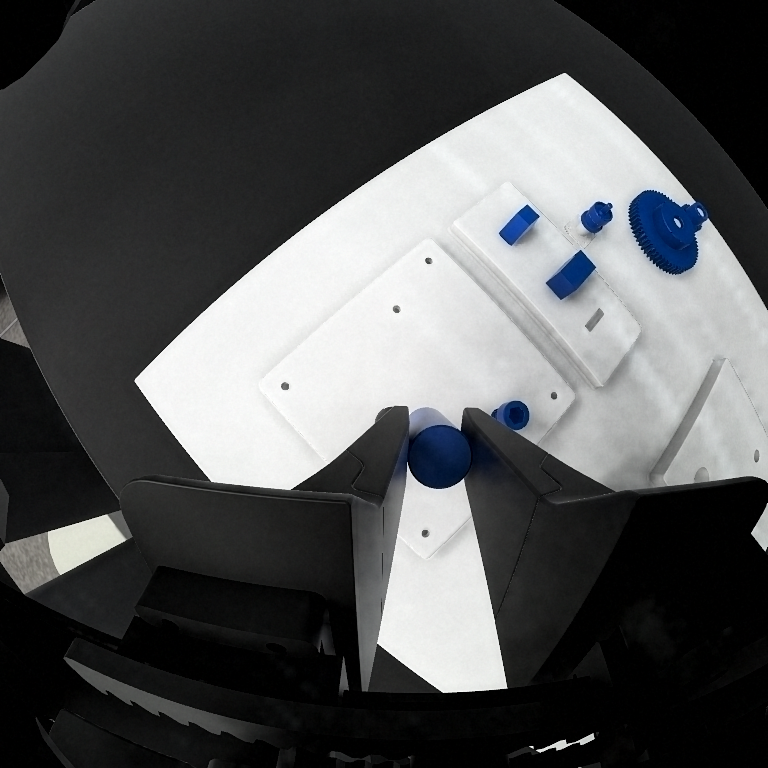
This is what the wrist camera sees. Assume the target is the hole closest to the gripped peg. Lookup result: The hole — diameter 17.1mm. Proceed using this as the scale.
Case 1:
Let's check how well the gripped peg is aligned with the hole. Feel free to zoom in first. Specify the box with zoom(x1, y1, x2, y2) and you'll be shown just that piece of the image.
zoom(330, 360, 520, 550)
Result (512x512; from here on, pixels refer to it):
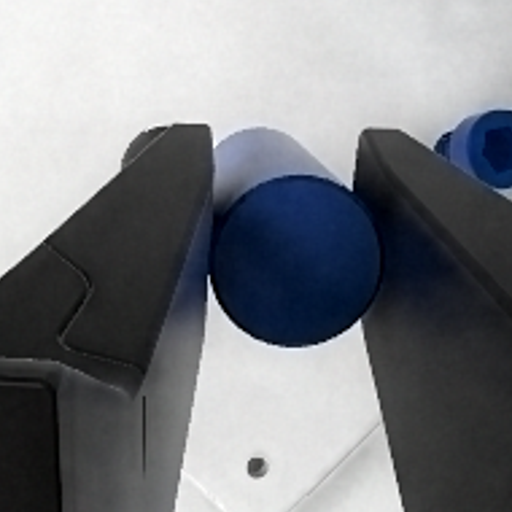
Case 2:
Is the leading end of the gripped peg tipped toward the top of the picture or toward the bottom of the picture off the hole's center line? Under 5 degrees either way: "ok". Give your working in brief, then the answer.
Leading end at (258, 186)
30 mm back along its center line: (278, 226)
If it were straight, that would be at (314, 180)
The difference has a component of 45.2 px toward the bottom of the picture
At about 9.28 px/mm, that's 45.2 / 9.28 = 4.9 mm
Its tail end leans asin(4.9 / 30) = 9° that way, so its leading end points toward the top of the picture
Final answer: up
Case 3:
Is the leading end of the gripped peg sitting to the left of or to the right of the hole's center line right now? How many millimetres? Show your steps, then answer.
Leading end at (258, 186), hole at (173, 174)
Gap along the axis ≈ 30.6 mm
Pushed straight in, it lands at (220, 189)
Its miss has a component of 46.9 px right
Scale that way ≈ 6.06 px/mm
Offset = 46.9 / 6.06 = 7.7 mm
Final answer: right, 7.7 mm
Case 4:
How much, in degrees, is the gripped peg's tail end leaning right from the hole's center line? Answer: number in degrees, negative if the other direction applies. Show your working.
Leading end at (258, 186)
30 mm back along its center line: (278, 226)
If it were straight, that would be at (314, 180)
The difference has a component of 34.8 px left
At about 9.01 px/mm, that's 34.8 / 9.01 = 3.9 mm
Its tail end leans asin(3.9 / 30) = 7° that way, so its leading end points right
Final answer: -7
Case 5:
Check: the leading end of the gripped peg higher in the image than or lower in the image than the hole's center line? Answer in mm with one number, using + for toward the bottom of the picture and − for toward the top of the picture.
+2.5
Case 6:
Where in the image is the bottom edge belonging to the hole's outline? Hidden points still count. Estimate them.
(173, 227)
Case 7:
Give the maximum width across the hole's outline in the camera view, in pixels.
106 px
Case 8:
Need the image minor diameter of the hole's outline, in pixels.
104 px
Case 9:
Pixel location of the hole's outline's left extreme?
(120, 174)
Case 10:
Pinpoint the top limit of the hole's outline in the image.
(173, 121)
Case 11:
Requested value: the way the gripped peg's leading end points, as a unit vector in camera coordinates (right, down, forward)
[0.03, -0.03, 1.00]
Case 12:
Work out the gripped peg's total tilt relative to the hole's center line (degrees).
12 degrees
